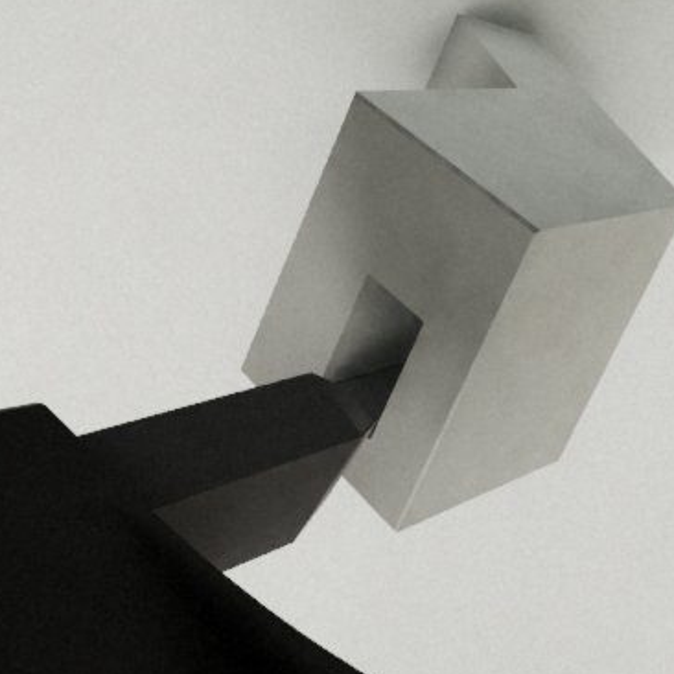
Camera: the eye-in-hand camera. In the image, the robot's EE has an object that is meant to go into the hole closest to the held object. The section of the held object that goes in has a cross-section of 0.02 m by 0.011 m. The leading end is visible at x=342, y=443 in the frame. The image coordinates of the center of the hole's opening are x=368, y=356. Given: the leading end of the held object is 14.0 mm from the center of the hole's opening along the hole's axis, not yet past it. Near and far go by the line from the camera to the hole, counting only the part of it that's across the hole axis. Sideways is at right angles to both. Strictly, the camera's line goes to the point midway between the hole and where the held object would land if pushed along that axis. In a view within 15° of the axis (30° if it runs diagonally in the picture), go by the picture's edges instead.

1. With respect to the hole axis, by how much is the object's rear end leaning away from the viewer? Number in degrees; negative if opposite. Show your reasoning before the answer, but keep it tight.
Leading end at x=342, y=443
20 mm back along its center line: x=233, y=481
If it were straight, that would be at x=231, y=481
The difference has a component of 1.8 px toward the viewer
At about 5.43 px/mm, that's 1.8 / 5.43 = 0.3 mm
Its rear end leans asin(0.3 / 20) = 1° that way, so its leading end points away from the viewer
So: -1
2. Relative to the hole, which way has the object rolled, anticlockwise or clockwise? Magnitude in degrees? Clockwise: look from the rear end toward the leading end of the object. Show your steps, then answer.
Across its leading end, its midline runs from x=329, y=425 to x=356, y=460
Matched to the hole, that would run from x=327, y=428 to x=357, y=458
So it's rolled about 8° clockwise
So: 8 degrees clockwise
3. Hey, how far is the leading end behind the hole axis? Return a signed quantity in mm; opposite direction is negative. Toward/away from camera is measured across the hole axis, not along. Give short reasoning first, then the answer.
Leading end at x=342, y=443, hole at x=368, y=356
Gap along the axis ≈ 14.0 mm
Pushed straight in, it lands at x=408, y=420
Its miss has a component of 21.5 px toward the viewer
Scale that way ≈ 5.12 px/mm
Offset = 21.5 / 5.12 = 4.2 mm
So: -4.2
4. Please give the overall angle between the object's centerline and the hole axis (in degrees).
1
